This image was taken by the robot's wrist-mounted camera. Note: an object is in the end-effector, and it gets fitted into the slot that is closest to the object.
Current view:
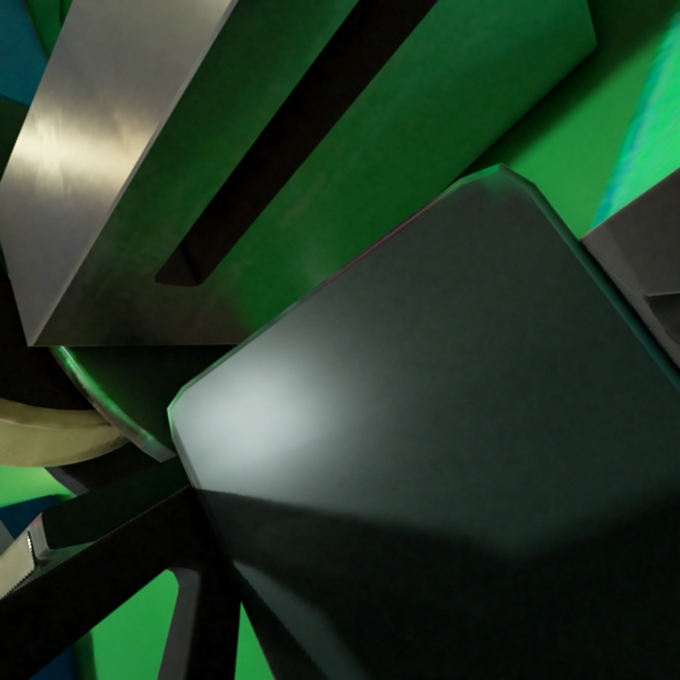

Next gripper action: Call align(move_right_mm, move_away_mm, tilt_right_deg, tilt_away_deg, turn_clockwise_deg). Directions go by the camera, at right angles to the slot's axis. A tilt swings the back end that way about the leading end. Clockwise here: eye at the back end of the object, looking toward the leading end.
align(7.8, -3.1, -1, -5, -12)
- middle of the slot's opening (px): [278, 154]
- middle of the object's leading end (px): [311, 296]
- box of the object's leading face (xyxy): [164, 154, 489, 395]
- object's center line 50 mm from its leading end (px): [457, 559]
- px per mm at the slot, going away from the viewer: 3.7
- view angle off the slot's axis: 48°
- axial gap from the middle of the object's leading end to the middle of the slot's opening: 29.0 mm
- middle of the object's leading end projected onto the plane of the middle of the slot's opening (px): [250, 183]
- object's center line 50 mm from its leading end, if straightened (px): [457, 567]
